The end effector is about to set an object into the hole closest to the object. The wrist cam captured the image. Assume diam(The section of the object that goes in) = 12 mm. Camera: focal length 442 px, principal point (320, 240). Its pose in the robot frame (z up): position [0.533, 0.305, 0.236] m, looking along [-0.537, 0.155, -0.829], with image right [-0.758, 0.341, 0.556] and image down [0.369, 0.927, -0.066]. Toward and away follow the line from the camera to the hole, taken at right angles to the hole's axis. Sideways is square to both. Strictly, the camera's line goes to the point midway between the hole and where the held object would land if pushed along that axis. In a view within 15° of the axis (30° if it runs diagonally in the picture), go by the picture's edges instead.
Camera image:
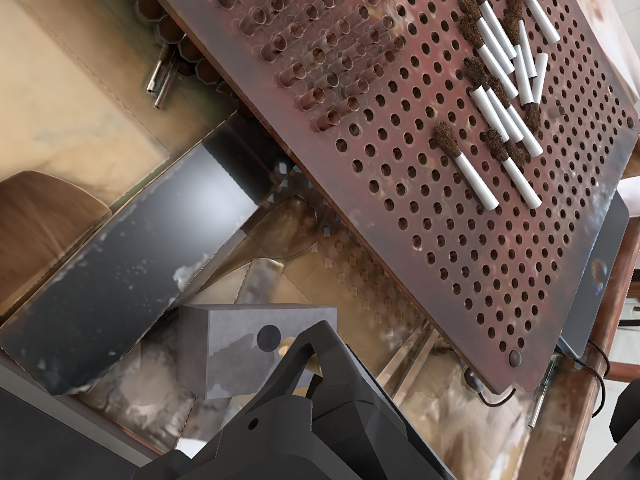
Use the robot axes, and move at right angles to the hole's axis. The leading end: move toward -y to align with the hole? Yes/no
yes

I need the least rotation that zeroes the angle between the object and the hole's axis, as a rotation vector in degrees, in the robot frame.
[1, 0, 0]

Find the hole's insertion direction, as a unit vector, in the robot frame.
[0.00, 0.00, -1.00]

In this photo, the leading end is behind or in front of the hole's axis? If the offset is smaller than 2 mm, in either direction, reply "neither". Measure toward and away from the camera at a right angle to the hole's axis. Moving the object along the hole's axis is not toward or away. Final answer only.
behind

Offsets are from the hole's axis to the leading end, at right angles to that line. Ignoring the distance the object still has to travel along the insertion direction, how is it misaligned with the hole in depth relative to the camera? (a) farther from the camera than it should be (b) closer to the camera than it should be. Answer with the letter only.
a

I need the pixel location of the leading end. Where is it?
(288, 349)

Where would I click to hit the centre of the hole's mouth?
(269, 338)

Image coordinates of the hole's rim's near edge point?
(257, 335)

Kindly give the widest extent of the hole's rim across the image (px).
28

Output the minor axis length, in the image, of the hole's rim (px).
24

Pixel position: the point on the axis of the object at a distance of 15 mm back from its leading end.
(306, 354)

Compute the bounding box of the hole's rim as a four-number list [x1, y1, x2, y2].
[256, 324, 281, 352]

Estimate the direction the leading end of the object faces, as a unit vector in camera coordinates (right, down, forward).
[-0.56, 0.05, 0.83]

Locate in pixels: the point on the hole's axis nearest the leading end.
(283, 341)

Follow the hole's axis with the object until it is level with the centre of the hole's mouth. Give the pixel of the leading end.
(274, 345)
